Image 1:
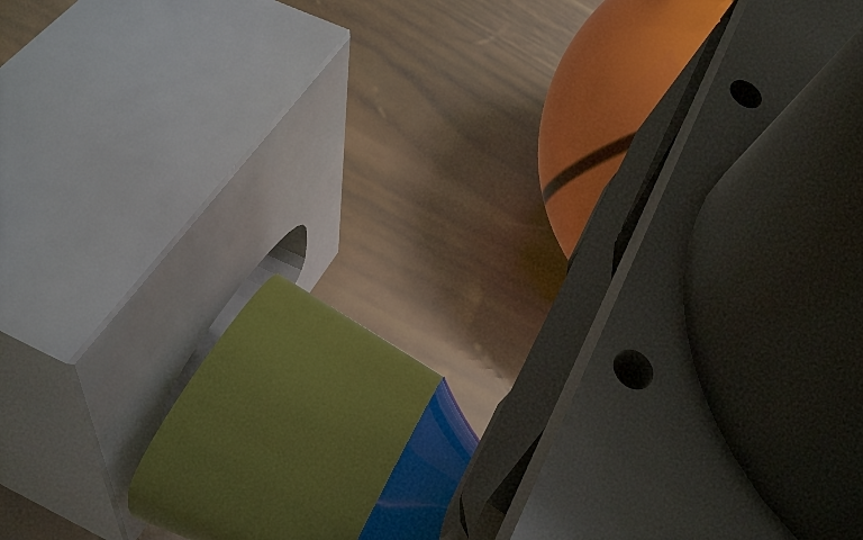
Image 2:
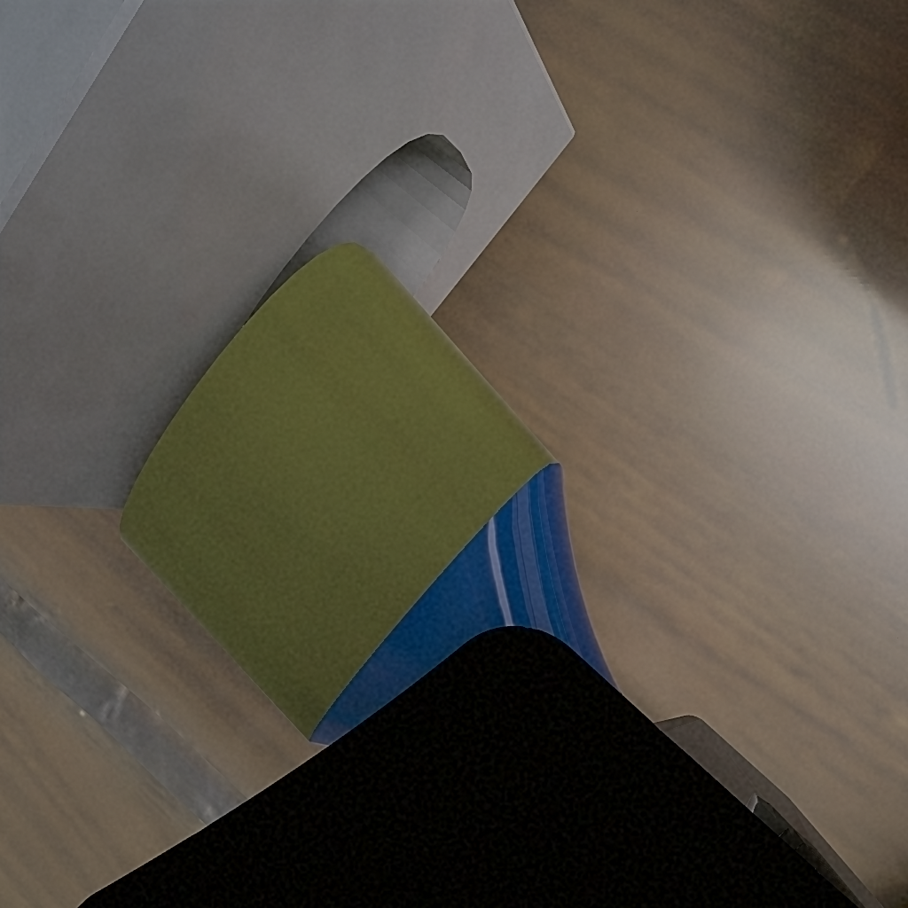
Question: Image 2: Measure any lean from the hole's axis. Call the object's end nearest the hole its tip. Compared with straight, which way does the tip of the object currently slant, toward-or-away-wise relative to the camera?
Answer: Toward the camera
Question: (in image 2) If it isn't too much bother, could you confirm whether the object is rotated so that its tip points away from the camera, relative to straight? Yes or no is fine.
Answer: No
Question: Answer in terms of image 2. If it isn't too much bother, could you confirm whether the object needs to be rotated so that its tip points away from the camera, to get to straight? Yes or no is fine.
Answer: Yes
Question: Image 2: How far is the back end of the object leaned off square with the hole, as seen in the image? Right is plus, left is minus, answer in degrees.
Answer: 2°
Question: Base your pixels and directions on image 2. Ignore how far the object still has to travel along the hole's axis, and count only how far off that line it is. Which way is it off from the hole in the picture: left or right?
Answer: Left
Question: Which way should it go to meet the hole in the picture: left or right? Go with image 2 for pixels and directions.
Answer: Right
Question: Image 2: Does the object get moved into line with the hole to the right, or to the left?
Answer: right
